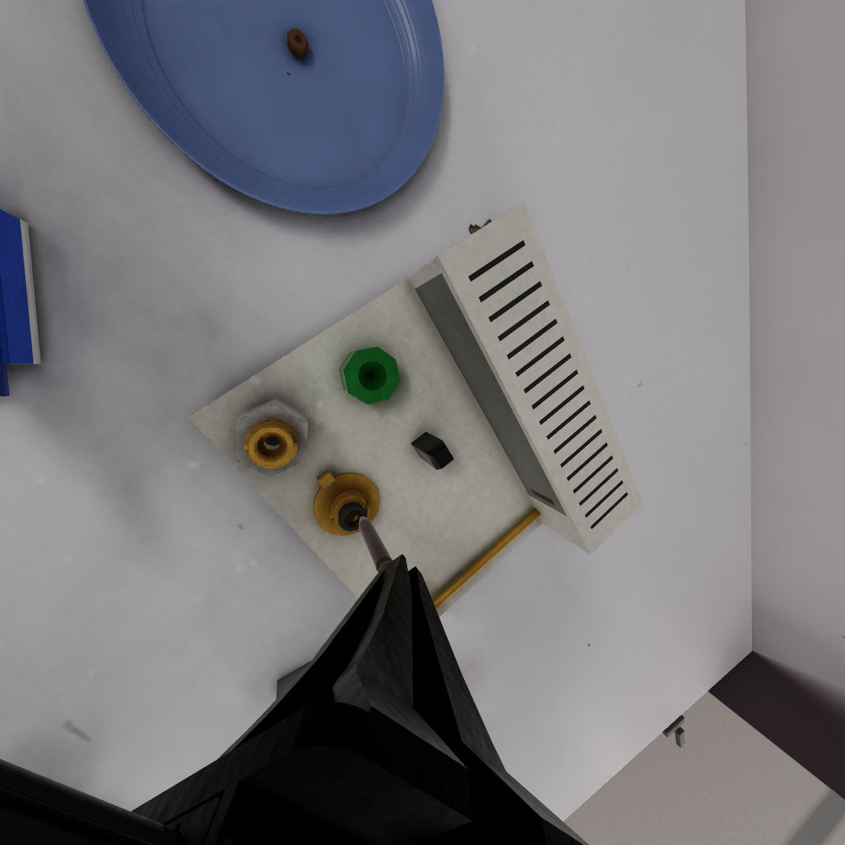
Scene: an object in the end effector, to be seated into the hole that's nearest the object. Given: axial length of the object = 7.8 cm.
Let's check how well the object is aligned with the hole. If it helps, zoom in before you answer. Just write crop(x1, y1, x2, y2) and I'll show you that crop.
crop(310, 470, 410, 570)
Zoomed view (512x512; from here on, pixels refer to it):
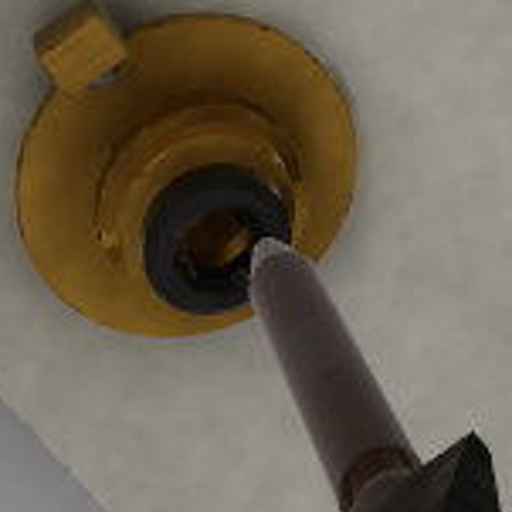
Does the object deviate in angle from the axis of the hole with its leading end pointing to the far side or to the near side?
far side
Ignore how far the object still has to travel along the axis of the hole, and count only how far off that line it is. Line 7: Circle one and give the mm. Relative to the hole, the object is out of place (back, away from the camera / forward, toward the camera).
Forward, toward the camera, 2 mm
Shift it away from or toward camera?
Away
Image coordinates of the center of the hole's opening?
[220, 249]
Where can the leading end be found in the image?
[267, 251]
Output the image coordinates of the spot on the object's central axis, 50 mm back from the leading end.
[362, 448]
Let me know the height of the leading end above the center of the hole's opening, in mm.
9 mm
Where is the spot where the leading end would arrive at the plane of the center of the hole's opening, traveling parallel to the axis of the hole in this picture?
[252, 218]
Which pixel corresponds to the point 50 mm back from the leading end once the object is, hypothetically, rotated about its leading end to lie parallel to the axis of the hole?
[376, 494]
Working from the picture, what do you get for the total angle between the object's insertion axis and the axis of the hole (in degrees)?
6°
